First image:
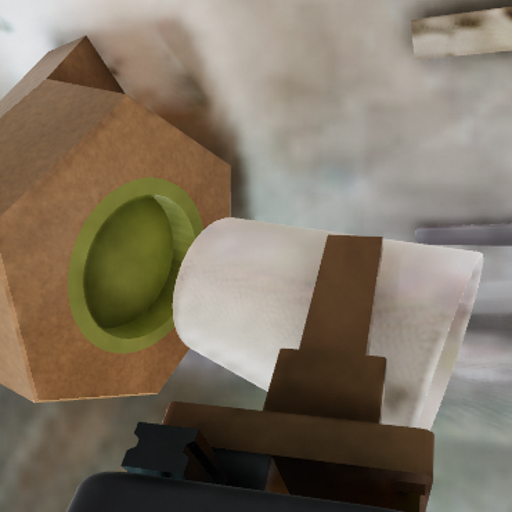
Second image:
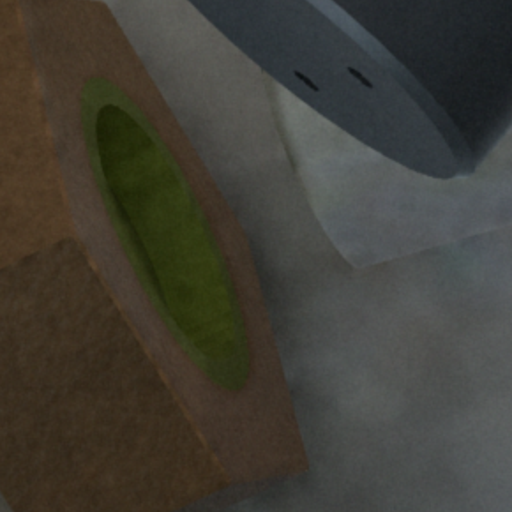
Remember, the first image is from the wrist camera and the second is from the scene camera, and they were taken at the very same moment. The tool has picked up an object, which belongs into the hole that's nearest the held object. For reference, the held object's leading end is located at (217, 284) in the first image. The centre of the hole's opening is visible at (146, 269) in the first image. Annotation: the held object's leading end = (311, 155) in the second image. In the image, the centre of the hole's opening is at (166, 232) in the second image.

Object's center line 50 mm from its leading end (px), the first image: (359, 333)
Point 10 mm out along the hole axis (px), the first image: (168, 277)
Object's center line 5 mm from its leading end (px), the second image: (337, 144)
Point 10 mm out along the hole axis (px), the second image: (215, 209)
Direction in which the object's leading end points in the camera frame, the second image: [-0.90, 0.38, 0.21]
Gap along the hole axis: 29.5 mm
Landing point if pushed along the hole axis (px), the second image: (166, 224)
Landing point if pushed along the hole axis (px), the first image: (148, 260)

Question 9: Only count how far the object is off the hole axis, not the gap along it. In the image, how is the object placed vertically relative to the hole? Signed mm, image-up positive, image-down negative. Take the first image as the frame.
+3.1 mm

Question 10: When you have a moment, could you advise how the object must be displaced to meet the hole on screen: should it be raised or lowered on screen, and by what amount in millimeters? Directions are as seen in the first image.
Lowered, 3.1 mm

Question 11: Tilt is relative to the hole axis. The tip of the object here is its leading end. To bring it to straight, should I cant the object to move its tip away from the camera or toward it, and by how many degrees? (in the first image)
Tip away from the camera, 3°

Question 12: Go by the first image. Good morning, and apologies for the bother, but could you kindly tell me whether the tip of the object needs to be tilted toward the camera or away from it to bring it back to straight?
Away

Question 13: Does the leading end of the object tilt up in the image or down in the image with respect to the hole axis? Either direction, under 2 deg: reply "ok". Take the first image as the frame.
ok

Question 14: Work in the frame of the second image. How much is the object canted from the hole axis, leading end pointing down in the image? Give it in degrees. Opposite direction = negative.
-2

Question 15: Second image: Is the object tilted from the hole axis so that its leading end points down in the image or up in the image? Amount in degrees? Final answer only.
Up, 2 deg
